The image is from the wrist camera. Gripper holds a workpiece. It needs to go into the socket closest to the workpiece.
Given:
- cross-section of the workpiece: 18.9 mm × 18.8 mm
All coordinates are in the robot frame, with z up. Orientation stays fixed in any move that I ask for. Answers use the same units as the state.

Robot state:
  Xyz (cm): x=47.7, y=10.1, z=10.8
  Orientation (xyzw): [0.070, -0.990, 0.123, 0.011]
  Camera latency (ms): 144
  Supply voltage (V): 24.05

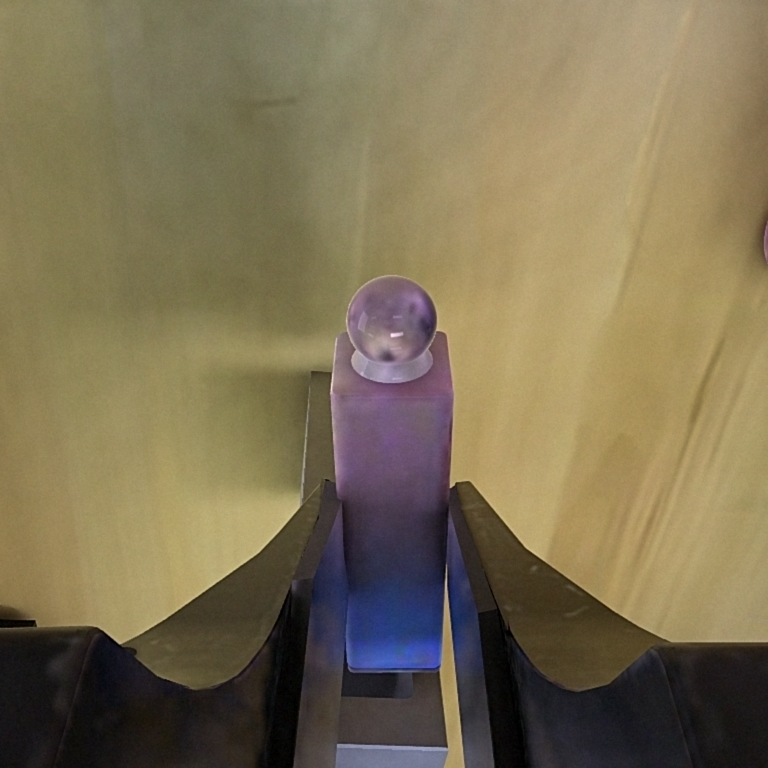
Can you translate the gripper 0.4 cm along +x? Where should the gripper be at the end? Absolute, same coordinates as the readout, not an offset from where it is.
x=48.1, y=10.1, z=10.8
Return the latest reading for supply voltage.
24.05 V
